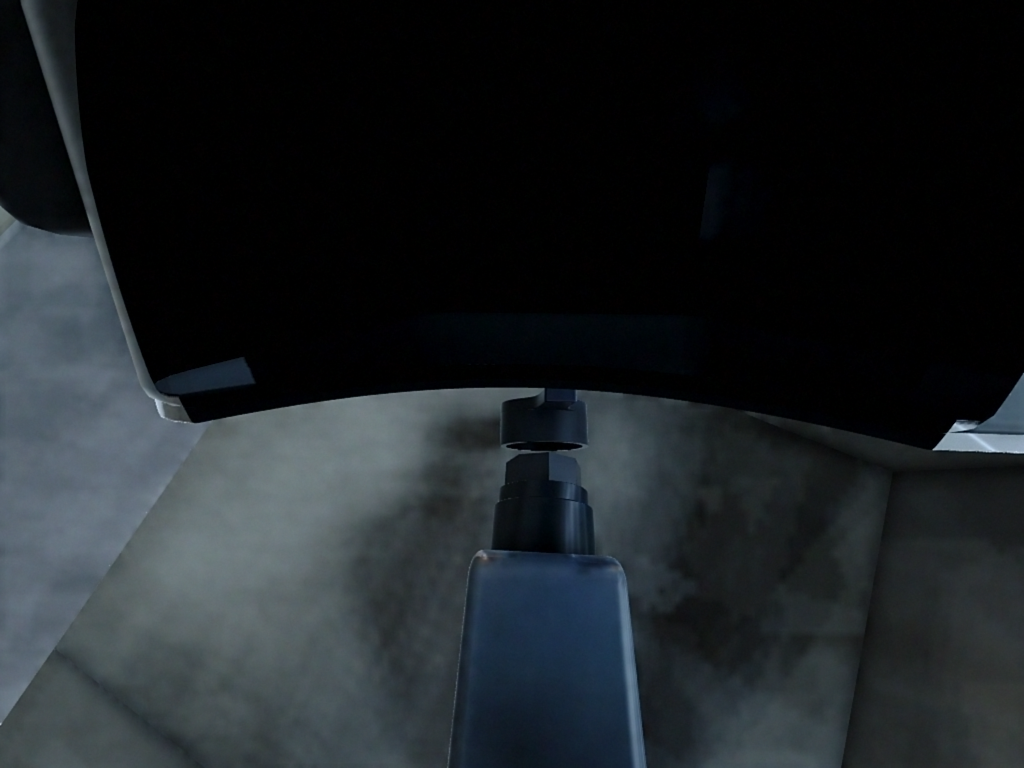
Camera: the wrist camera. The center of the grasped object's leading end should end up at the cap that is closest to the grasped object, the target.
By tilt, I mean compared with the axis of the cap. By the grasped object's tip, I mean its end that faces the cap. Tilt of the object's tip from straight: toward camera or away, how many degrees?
Away, 15°
